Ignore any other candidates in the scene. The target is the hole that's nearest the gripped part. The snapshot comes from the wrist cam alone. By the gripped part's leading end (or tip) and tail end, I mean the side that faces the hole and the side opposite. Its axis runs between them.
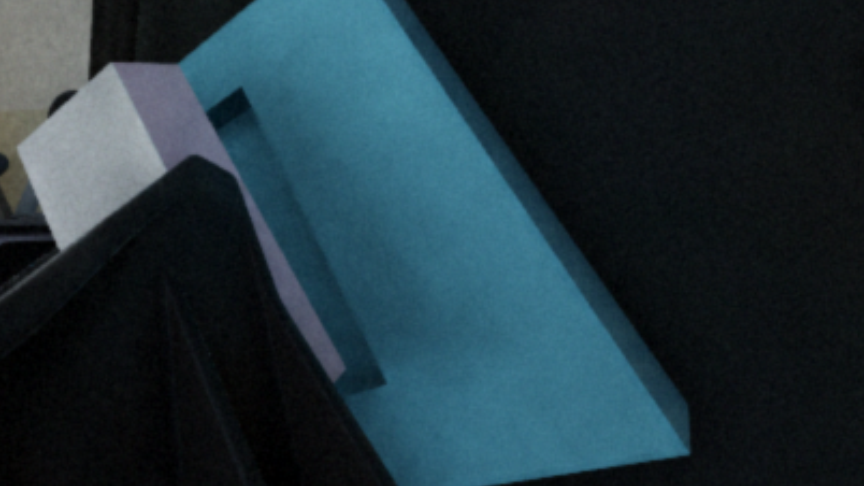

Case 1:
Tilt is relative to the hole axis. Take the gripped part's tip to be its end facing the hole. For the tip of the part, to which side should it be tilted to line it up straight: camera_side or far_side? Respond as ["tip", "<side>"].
["tip", "camera_side"]
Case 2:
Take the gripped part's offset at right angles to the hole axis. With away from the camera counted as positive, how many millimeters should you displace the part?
-1 mm
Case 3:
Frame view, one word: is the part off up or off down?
up
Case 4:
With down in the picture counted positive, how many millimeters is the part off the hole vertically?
-4 mm
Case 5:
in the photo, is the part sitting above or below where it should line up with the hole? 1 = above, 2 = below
1
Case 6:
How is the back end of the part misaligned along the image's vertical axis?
Tilted down
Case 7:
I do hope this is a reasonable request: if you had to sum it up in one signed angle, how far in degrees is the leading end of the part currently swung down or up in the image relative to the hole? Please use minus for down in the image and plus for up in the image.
+9°
